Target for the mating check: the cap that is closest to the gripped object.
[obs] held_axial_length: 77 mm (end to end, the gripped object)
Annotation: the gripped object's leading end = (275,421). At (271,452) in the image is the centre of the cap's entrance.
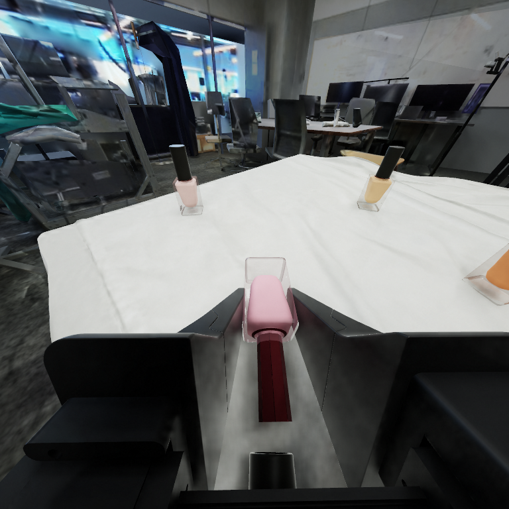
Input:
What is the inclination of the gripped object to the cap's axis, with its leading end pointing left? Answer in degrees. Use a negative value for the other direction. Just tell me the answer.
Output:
-1
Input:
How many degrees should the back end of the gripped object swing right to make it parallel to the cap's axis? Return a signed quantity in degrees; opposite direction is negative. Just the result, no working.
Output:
1
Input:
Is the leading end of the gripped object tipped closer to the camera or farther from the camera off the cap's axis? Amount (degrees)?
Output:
farther, 3 degrees
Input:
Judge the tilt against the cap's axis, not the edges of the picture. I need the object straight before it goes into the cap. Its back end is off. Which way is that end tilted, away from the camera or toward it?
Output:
Toward the camera.
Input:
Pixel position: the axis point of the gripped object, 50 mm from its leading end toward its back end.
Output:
(266,303)
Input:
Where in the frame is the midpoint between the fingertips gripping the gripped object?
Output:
(262,295)
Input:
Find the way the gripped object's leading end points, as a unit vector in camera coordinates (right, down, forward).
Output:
[0.01, 0.71, -0.71]
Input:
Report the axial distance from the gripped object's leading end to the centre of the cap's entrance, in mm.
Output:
8 mm
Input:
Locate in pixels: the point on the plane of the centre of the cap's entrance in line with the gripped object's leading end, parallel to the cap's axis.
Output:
(277,454)
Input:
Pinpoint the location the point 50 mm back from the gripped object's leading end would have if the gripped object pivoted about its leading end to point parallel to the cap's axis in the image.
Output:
(268,305)
